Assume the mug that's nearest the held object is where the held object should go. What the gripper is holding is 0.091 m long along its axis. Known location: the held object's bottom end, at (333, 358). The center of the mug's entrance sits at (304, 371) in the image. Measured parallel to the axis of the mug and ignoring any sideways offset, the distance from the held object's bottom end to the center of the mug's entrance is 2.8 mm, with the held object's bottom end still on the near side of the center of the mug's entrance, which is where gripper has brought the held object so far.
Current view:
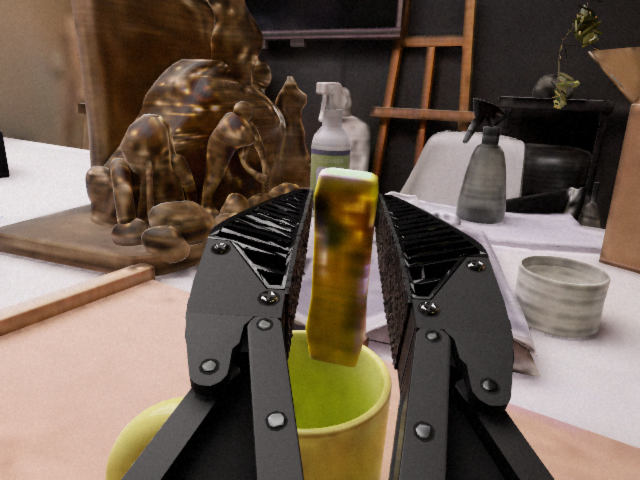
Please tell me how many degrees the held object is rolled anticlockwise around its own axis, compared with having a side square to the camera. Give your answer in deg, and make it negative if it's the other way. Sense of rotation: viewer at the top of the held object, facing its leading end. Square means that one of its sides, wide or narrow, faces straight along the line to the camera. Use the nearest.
-9
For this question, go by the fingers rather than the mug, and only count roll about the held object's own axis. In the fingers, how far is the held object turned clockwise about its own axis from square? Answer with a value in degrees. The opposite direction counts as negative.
11
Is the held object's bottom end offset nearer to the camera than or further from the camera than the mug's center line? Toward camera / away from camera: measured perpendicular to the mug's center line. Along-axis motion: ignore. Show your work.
Leading end at (333, 358), mug at (304, 371)
Gap along the axis ≈ 2.8 mm
Pushed straight in, it lands at (333, 363)
Its miss has a component of 9.3 px further from the camera
Scale that way ≈ 1.24 px/mm
Offset = 9.3 / 1.24 = 7.5 mm
Final answer: Further
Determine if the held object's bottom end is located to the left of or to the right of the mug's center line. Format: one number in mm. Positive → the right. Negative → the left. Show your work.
Leading end at (333, 358), mug at (304, 371)
Gap along the axis ≈ 2.8 mm
Pushed straight in, it lands at (333, 363)
Its miss has a component of 28.9 px to the right
Scale that way ≈ 2.18 px/mm
Offset = 28.9 / 2.18 = 13.3 mm
Final answer: 13.3
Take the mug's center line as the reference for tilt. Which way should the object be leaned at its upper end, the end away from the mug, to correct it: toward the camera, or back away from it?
Back away from it
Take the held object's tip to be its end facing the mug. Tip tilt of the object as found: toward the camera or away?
As found, the tip is tilted 12° away from the camera.
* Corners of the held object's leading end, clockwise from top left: (312, 347), (358, 356), (355, 370), (308, 360)
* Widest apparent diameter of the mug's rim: 163 px
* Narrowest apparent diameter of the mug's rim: 95 px
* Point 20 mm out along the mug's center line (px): (305, 332)
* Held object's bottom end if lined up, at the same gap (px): (304, 366)
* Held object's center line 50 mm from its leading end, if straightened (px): (339, 257)
